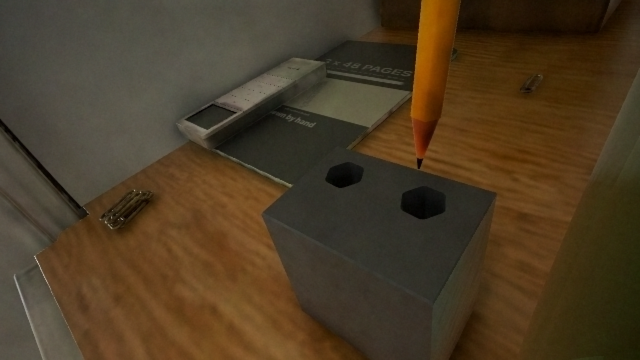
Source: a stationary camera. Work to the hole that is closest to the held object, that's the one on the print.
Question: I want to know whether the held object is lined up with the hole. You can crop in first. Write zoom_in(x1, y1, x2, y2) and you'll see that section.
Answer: zoom_in(300, 60, 490, 250)
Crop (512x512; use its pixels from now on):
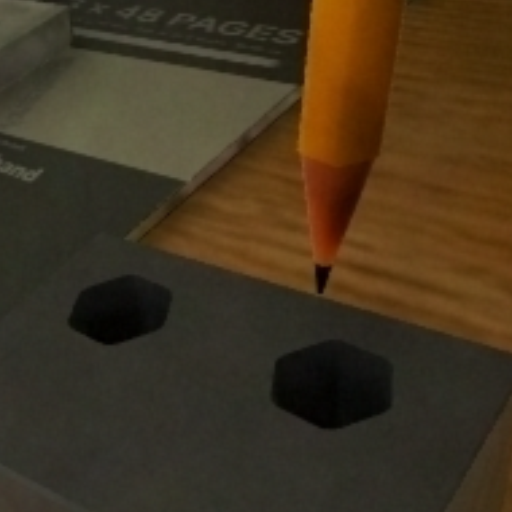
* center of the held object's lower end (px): (320,292)
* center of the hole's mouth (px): (331,382)
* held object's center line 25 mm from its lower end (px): (349,56)
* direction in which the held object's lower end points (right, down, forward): [0.10, 0.75, 0.66]
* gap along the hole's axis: 9 mm
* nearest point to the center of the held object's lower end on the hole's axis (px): (332,312)
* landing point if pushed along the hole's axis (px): (320,362)
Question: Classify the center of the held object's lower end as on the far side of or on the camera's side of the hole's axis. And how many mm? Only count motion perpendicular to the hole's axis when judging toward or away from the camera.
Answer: far side, 3 mm
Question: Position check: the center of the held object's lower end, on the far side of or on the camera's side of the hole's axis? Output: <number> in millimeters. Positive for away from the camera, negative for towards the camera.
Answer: +3
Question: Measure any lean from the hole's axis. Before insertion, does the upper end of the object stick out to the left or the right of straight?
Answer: right
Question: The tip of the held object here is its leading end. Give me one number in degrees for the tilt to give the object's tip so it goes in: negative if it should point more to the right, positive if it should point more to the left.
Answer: -5°
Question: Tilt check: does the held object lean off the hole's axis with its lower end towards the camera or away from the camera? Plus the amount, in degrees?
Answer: away, 1°
